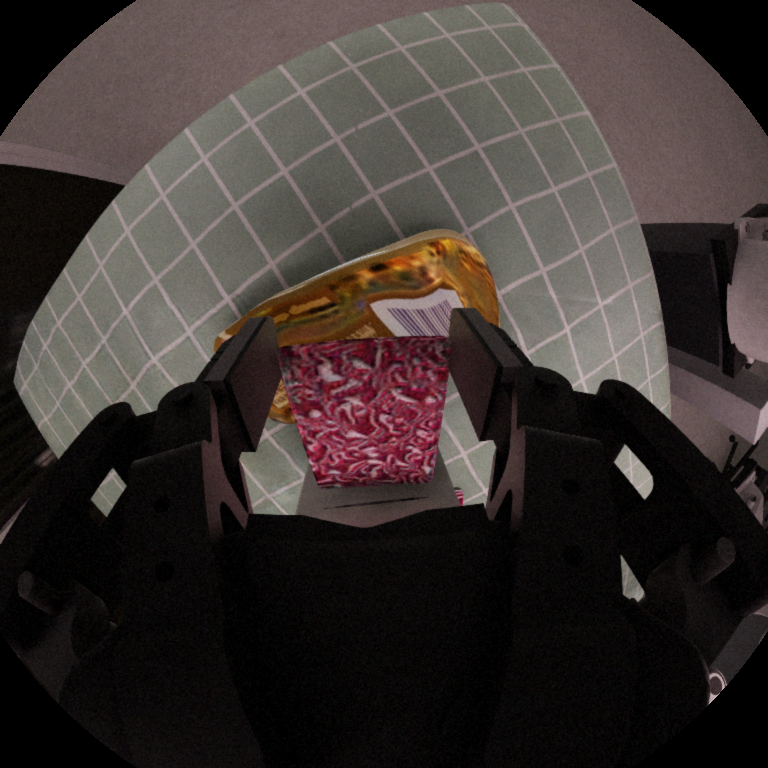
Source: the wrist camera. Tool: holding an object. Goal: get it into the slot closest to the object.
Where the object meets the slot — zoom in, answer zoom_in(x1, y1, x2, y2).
zoom_in(210, 300, 470, 560)
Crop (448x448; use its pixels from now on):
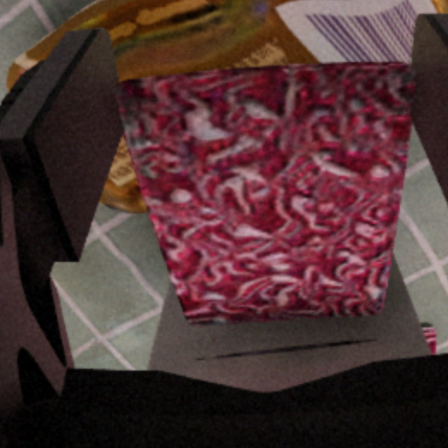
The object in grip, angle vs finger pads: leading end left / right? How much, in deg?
Right, 1.3°
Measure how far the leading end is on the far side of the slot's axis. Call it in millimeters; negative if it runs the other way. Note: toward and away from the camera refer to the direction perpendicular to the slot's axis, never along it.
0.0
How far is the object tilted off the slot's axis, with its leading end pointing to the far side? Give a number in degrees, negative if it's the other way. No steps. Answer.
20.7
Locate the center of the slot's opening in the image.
(289, 349)
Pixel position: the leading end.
(285, 321)
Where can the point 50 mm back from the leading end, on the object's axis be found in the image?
(274, 206)
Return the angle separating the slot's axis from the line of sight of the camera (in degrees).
47.9°
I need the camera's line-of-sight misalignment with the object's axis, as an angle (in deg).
30.2°
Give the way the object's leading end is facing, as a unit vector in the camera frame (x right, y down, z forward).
[0.03, 0.75, 0.66]
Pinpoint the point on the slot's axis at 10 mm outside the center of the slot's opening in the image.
(284, 324)
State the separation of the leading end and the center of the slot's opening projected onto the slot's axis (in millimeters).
11.3 mm
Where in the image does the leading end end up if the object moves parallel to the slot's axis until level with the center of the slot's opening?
(289, 349)
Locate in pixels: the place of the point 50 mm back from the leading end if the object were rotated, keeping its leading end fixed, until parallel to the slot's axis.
(261, 164)
